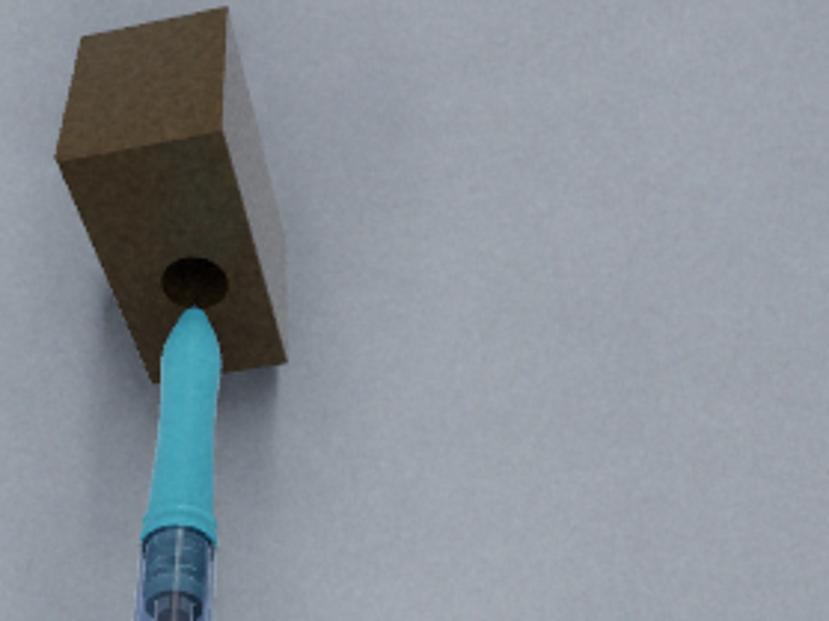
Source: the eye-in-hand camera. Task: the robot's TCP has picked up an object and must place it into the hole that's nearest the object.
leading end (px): (195, 299)
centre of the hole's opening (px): (194, 283)
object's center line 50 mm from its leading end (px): (180, 521)
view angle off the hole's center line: 40.0°
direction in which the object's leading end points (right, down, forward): [-0.02, -0.73, 0.68]
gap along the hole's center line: 1.6 mm
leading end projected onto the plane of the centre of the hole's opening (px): (196, 292)
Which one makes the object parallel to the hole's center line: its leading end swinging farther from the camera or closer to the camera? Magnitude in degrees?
closer, 4.0°
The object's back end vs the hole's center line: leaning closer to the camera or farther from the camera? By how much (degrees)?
closer, 4.0°
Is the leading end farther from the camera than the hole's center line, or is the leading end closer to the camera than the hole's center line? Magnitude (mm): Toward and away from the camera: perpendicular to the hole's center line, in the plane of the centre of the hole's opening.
farther, 1.9 mm
